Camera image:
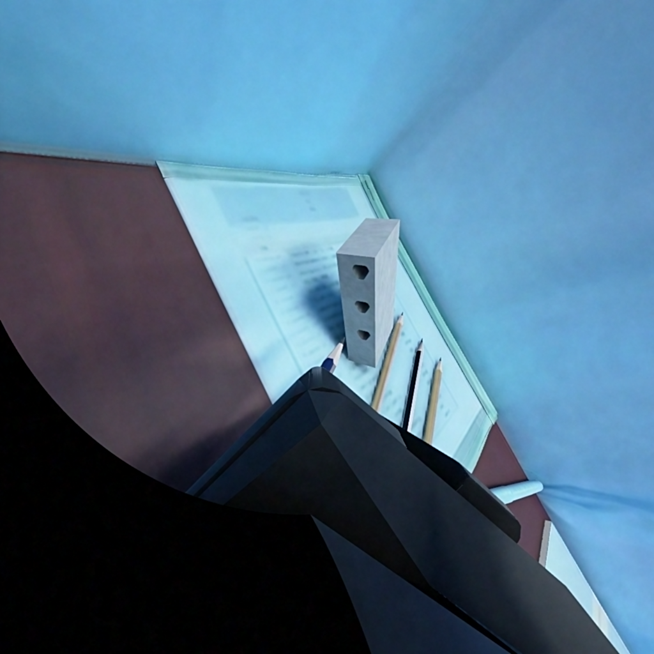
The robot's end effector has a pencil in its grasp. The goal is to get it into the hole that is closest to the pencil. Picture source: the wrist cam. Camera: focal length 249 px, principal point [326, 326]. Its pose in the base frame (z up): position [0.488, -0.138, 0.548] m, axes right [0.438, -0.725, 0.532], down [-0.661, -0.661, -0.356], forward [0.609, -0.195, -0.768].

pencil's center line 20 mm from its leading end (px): [330, 364]
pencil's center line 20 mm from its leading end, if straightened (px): [328, 365]
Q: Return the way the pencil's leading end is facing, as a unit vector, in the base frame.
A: [1.00, 0.00, -0.06]
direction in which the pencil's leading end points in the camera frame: [0.40, -0.64, 0.66]
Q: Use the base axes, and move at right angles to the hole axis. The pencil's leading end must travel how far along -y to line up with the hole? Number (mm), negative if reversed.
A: 0.5
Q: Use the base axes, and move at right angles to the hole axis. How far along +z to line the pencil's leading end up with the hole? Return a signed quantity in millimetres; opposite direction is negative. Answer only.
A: -1.5
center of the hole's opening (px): [362, 306]
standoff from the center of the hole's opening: 28.7 mm
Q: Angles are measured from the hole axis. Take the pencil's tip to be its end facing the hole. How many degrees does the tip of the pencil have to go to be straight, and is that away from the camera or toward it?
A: 3.5°, toward the camera
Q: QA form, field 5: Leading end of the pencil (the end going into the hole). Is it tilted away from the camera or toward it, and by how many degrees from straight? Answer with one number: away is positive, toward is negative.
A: 3.5°
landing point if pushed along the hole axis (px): [363, 305]
